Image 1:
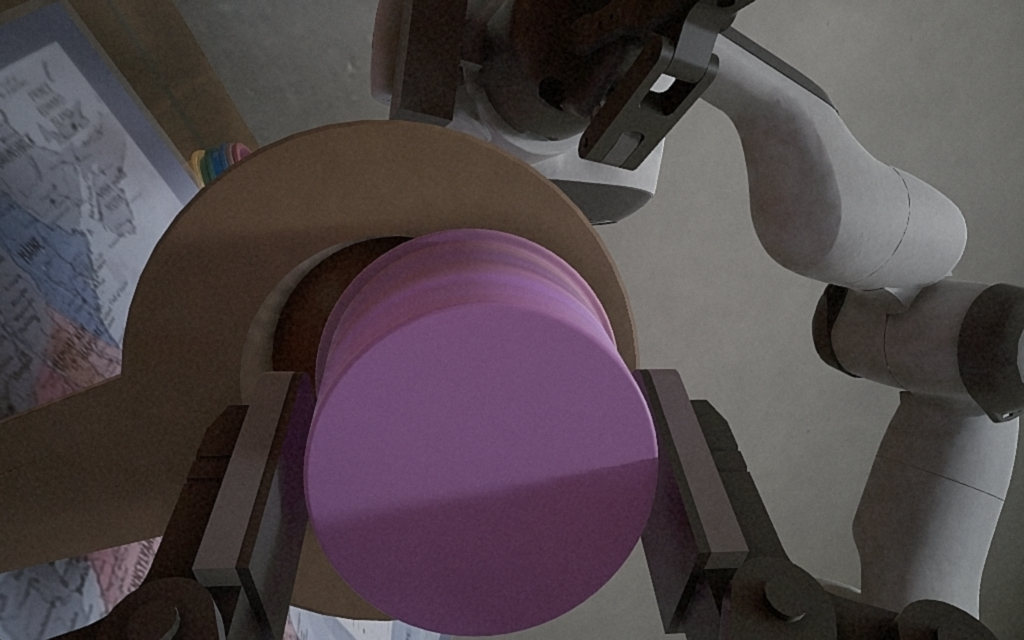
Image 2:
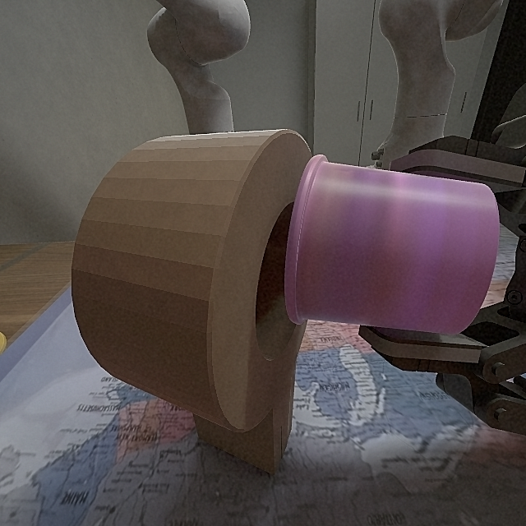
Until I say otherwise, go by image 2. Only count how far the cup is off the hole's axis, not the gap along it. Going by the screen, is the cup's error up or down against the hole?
The error is up on the screen.
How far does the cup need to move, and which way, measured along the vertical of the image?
17.7 mm toward the bottom
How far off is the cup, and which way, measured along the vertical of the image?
17.7 mm toward the top
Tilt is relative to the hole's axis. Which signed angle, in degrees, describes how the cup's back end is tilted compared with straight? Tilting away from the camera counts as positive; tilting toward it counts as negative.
+3°
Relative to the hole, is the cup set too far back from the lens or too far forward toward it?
Too far forward toward the lens, 3.7 mm.
